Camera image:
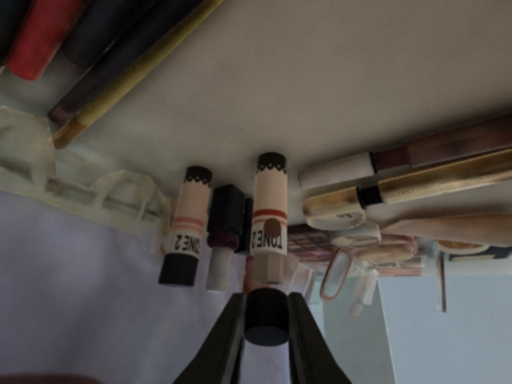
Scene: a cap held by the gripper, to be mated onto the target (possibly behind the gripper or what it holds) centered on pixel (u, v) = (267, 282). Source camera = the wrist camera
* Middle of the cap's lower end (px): (267, 298)
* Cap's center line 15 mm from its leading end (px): (266, 334)
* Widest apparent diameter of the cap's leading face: 43 px
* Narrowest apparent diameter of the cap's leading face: 23 px
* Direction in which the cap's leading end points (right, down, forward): [0.05, -0.58, 0.81]
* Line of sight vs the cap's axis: 60°
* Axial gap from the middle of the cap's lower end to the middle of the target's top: 7.2 mm
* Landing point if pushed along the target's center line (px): (267, 282)
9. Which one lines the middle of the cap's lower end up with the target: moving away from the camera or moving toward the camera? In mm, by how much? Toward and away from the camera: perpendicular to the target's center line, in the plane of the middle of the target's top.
Unclear from this view: probably between 7.0 mm toward and 10.0 mm away. A closer look or another angle would help.
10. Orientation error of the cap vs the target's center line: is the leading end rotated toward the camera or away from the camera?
Away
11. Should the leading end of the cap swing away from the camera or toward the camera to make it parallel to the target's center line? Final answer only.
Toward
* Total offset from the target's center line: 2.3 mm
